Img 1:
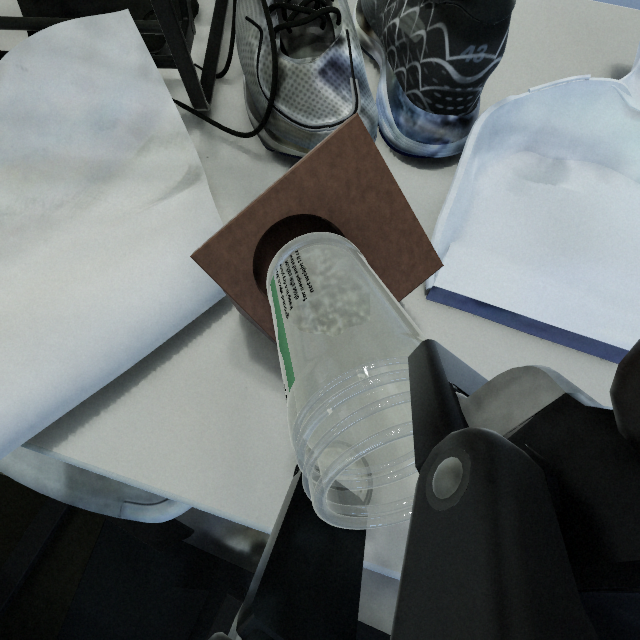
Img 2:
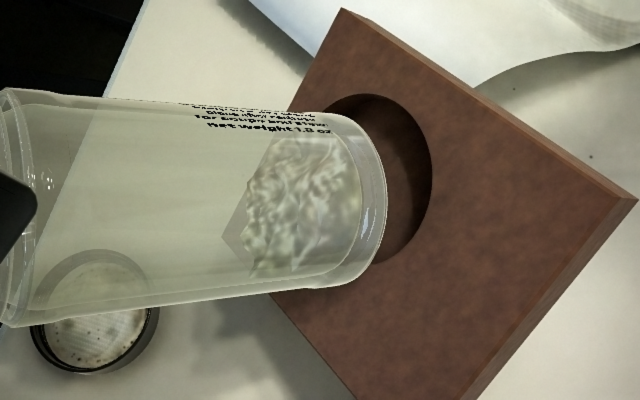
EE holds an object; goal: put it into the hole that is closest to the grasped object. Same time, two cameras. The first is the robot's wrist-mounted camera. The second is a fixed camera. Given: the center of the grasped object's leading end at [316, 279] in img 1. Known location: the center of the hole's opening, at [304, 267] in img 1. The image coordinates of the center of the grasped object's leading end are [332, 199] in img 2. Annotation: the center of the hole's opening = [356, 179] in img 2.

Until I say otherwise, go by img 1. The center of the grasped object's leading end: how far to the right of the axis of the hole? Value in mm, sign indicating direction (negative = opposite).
4.7
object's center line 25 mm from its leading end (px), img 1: [328, 307]
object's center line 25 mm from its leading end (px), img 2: [256, 201]
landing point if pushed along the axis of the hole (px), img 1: [313, 276]
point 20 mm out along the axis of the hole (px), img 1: [313, 276]
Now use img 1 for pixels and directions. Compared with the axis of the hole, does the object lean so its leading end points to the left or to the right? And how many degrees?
1 deg right
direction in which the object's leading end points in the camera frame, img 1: [-0.21, -0.57, 0.80]
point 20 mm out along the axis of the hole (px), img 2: [310, 175]
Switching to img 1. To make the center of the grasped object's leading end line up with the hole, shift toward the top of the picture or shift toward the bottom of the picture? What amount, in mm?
4.9 mm up
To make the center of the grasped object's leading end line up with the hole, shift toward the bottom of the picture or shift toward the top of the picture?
up
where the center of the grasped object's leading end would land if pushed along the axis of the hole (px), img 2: [346, 200]
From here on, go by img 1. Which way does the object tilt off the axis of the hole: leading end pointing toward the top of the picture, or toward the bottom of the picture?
up
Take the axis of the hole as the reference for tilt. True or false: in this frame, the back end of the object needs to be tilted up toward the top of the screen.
True
